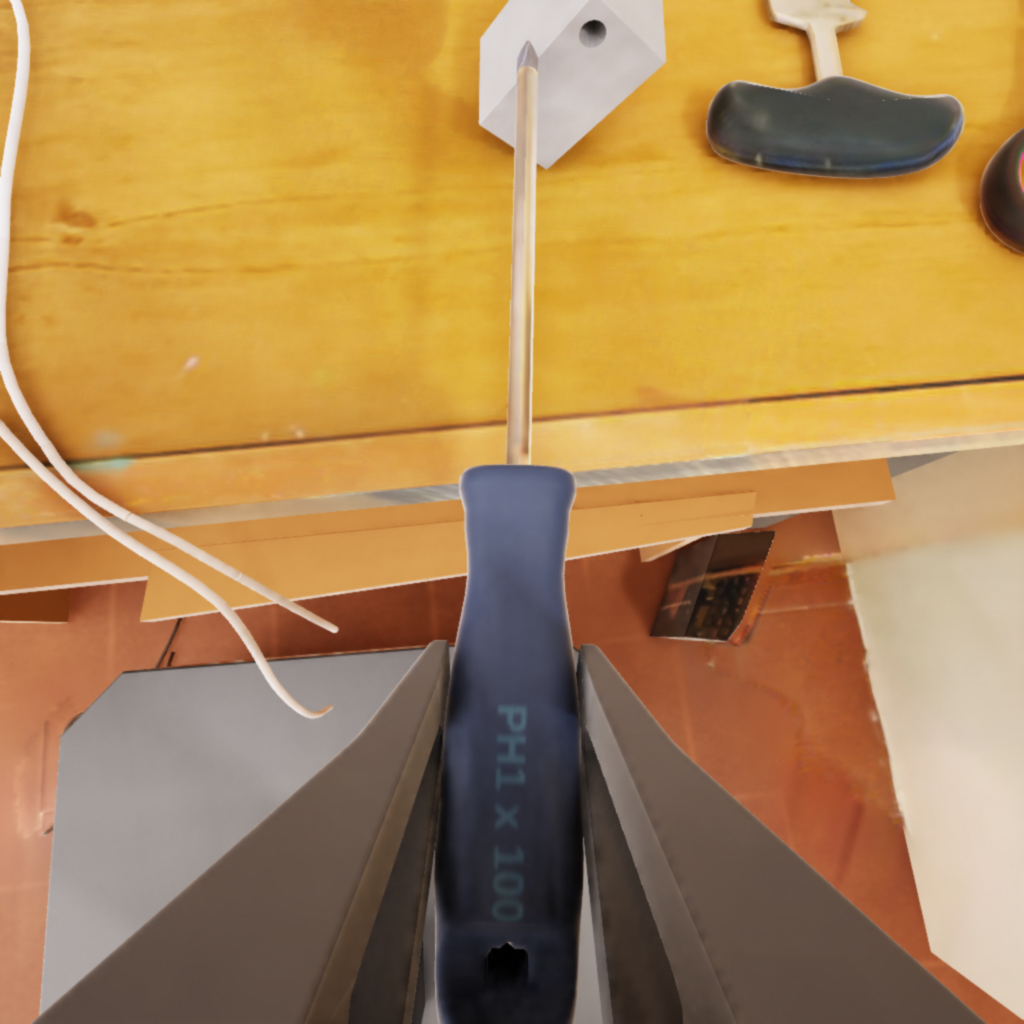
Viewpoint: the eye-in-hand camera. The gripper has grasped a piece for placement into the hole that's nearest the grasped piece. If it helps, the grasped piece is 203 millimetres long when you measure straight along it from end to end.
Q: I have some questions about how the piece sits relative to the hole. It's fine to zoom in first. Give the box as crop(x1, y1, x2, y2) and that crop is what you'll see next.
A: crop(380, 0, 670, 290)
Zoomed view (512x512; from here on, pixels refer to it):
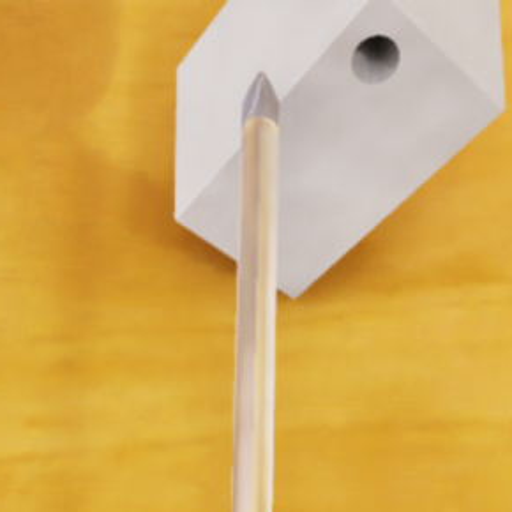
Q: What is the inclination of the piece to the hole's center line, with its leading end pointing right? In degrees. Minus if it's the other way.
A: +1
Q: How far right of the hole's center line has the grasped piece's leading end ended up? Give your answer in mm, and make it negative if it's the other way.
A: -15.4
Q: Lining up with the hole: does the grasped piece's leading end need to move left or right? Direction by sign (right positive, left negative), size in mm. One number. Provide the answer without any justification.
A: +15.4
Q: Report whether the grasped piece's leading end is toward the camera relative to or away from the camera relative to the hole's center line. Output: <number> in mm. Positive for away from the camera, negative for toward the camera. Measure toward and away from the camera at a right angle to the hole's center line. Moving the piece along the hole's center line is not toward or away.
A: -4.9
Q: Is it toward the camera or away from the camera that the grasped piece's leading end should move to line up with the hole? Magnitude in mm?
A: 4.9 mm away
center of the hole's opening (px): (375, 60)
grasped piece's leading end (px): (261, 72)
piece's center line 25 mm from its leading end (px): (257, 231)
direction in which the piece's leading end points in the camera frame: [0.03, -0.98, 0.20]
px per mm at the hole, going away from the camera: 7.3
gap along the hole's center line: 6.3 mm
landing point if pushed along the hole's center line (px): (261, 35)
